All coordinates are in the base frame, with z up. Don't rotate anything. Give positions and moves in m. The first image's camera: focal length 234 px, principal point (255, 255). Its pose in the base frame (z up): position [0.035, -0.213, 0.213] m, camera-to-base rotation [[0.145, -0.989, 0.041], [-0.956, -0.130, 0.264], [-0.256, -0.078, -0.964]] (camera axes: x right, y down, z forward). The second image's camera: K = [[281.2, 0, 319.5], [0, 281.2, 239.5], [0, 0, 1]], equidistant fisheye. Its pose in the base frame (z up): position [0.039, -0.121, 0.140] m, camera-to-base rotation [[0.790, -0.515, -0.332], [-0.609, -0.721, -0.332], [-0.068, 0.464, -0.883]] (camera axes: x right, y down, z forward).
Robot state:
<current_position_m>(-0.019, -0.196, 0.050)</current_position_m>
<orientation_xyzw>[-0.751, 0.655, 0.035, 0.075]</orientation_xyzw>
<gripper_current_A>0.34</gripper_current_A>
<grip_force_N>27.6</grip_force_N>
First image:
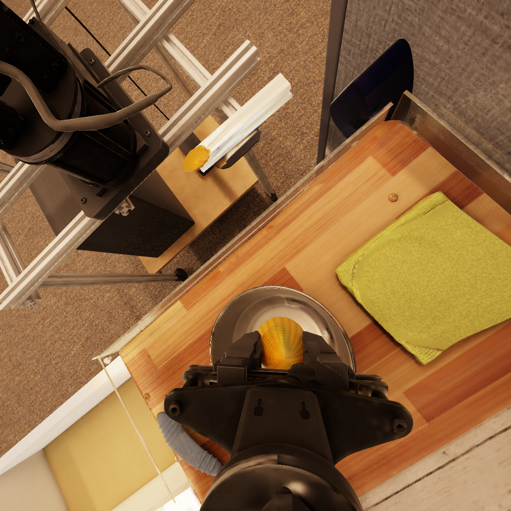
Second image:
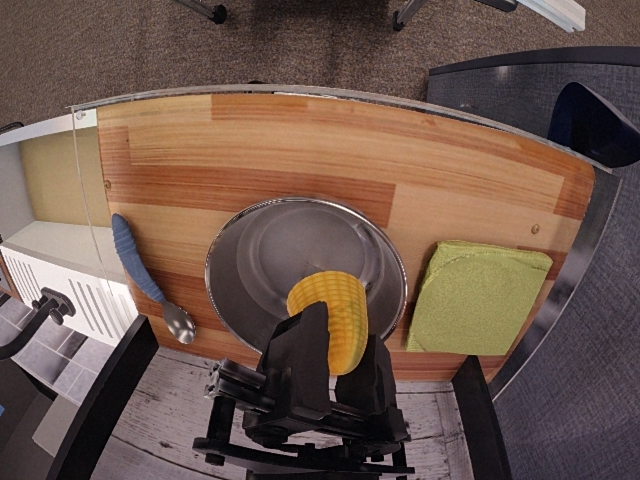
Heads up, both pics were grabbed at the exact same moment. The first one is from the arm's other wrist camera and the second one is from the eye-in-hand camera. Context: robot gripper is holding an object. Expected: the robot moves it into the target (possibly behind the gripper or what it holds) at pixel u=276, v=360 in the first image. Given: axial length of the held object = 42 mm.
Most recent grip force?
27.6 N
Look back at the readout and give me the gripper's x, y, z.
(-0.019, -0.196, 0.050)
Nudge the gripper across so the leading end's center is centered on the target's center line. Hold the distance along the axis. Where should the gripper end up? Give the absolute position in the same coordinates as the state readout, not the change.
(-0.034, -0.194, 0.050)
